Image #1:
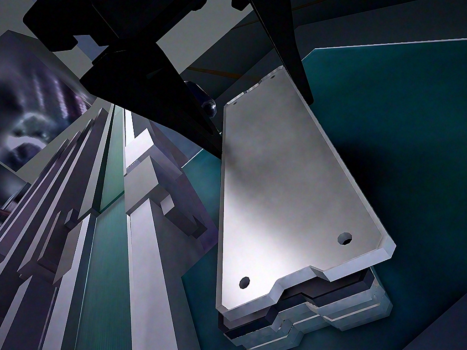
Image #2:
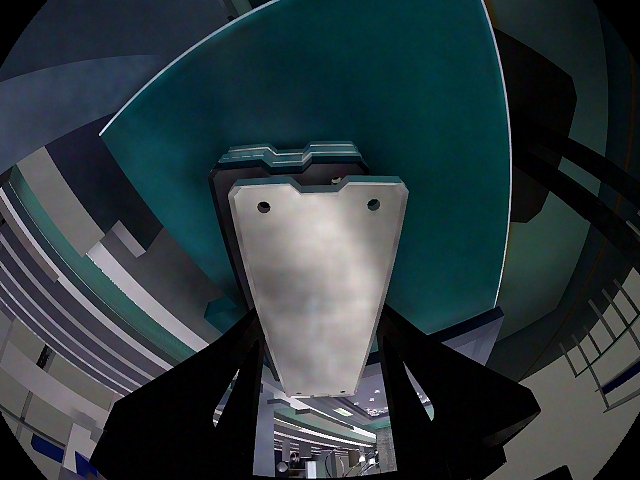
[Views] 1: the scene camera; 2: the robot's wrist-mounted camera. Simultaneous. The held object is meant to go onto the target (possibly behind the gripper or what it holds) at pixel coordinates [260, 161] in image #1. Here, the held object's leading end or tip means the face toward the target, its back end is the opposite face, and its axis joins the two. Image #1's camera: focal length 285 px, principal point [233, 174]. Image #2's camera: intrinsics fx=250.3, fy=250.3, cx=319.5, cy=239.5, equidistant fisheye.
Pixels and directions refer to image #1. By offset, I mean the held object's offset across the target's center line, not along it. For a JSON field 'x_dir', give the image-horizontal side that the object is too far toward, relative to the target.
right
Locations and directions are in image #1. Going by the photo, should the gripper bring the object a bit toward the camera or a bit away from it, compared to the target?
A bit away from the camera, 4 mm.
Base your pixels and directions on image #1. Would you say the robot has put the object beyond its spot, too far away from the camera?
No
